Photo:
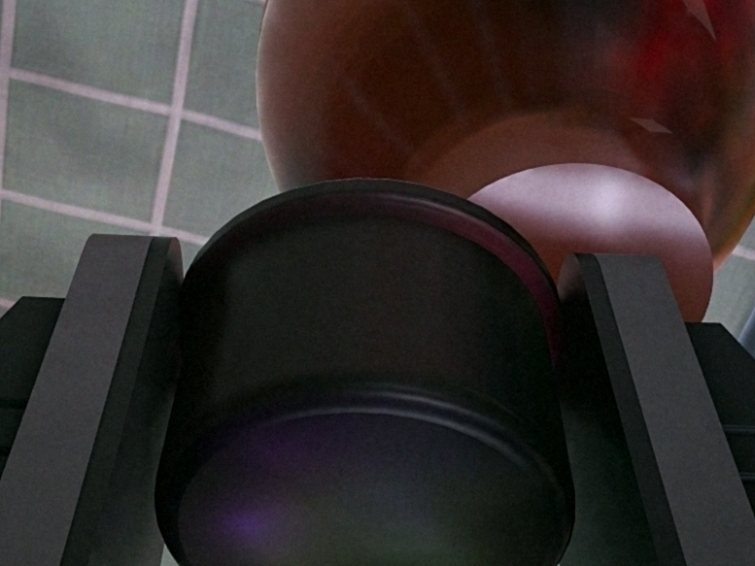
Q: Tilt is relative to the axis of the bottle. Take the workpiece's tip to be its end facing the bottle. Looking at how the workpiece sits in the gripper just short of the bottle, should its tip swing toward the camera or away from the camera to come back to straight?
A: Its tip should swing 6.0° away from the camera.

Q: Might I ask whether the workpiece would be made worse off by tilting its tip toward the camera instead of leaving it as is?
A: Yes

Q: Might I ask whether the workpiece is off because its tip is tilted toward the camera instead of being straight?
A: Yes

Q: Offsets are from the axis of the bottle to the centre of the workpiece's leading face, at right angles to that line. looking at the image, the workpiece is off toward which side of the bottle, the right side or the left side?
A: the left side

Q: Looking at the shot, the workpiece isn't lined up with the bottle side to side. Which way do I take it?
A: Right

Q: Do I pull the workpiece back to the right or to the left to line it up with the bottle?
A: right
